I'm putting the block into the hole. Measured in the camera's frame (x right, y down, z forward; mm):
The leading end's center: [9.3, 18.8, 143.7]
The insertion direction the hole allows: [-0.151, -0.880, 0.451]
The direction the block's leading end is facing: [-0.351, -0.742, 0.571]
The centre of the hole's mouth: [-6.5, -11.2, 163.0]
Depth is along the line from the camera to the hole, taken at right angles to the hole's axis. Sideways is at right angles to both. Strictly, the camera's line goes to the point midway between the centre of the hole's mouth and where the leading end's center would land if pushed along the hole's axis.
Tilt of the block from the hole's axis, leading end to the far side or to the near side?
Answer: Far side
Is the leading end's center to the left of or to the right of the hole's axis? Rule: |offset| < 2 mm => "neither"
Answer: Right
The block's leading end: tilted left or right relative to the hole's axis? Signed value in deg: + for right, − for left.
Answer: -13
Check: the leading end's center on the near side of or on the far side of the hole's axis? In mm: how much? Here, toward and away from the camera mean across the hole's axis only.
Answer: Near side, 3 mm
